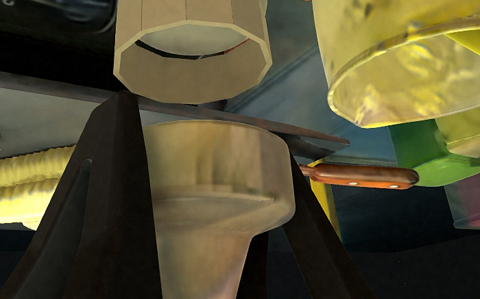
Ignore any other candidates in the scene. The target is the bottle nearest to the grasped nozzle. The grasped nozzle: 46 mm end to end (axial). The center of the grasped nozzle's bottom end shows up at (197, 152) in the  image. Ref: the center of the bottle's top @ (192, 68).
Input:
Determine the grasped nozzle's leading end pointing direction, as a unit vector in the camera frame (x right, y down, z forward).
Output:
[-0.06, -0.86, 0.51]

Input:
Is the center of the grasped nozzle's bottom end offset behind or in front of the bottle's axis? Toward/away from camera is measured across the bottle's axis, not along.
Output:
Behind

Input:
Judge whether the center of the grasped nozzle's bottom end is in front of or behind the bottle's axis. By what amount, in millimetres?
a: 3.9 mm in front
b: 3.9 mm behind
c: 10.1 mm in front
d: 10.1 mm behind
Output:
d

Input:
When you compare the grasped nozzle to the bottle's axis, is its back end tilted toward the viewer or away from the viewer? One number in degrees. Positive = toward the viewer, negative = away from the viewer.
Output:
1

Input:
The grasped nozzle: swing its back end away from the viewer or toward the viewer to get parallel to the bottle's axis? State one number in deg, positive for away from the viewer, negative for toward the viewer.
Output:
1

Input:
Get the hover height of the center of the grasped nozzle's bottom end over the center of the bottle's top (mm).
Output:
18.1

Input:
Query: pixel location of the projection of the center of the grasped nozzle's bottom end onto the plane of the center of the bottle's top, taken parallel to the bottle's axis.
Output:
(194, 88)
